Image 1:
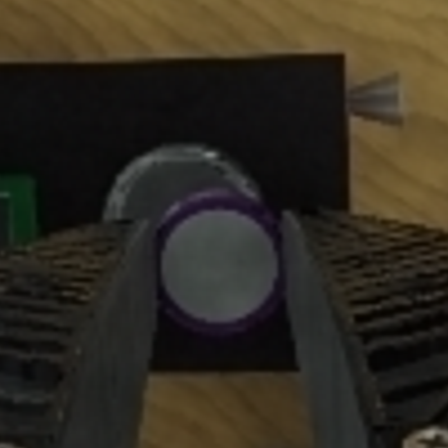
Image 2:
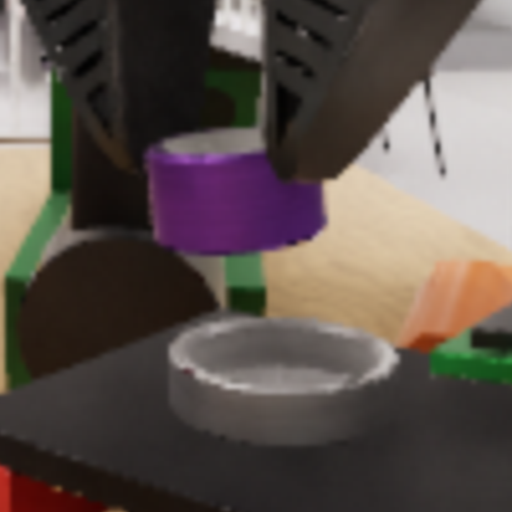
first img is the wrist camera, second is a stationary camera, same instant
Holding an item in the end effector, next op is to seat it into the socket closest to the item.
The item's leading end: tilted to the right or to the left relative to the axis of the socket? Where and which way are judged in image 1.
left

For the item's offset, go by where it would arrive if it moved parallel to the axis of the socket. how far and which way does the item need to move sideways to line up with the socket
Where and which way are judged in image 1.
6.7 mm left

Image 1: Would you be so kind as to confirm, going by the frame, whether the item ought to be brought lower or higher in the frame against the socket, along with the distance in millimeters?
Higher, 1.9 mm

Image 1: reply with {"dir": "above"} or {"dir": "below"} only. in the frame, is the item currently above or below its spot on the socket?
{"dir": "below"}
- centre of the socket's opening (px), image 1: (181, 226)
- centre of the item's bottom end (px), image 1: (219, 255)
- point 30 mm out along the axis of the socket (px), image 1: (144, 267)
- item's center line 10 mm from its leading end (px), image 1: (218, 266)
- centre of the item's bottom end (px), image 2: (241, 235)
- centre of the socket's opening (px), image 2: (283, 351)
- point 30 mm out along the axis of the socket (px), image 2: (289, 60)
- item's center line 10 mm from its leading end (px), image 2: (232, 140)
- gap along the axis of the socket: 10.8 mm
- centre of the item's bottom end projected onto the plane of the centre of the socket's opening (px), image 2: (240, 333)
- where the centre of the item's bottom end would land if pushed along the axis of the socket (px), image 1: (228, 240)
